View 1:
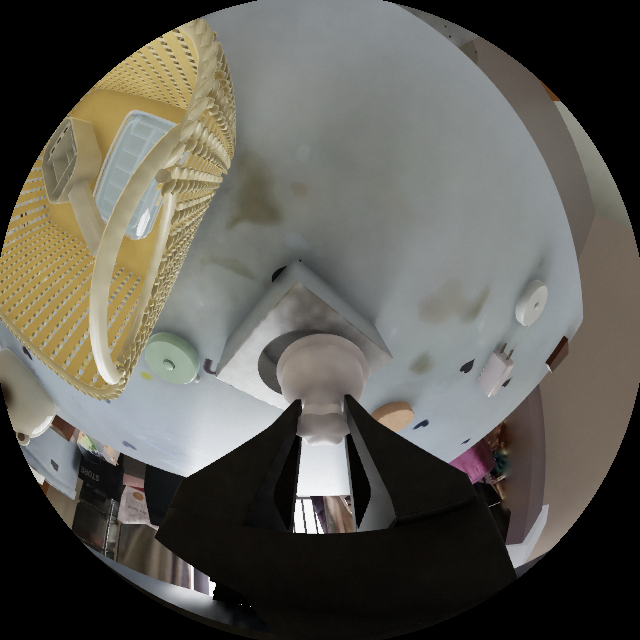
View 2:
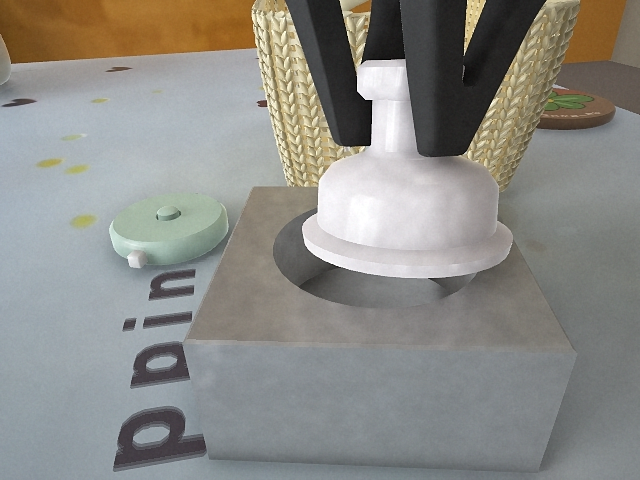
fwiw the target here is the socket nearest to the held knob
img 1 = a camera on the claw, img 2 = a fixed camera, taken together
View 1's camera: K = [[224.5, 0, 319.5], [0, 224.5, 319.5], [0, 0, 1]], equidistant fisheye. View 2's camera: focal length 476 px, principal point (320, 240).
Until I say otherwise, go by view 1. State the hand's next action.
Tilt the held knob's rear end 7° right and 9° away from the camera, pivoting on its leading end. Move the held knob 9 mm left. Then guide it straight in.
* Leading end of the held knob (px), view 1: (322, 373)
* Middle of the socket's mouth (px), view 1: (305, 368)
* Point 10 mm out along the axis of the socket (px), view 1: (307, 380)
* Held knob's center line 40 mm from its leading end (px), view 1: (322, 427)
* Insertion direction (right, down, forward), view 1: [-0.13, -0.53, 0.84]
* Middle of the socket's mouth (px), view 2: (374, 243)
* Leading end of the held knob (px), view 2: (403, 237)
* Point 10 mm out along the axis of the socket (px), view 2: (376, 212)
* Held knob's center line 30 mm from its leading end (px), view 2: (409, 120)
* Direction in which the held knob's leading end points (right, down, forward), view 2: [0.01, 0.94, 0.33]
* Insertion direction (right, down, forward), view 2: [0.03, 0.86, 0.51]
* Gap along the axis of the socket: 6 mm
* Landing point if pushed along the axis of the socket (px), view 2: (402, 256)
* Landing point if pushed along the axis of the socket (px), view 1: (321, 366)
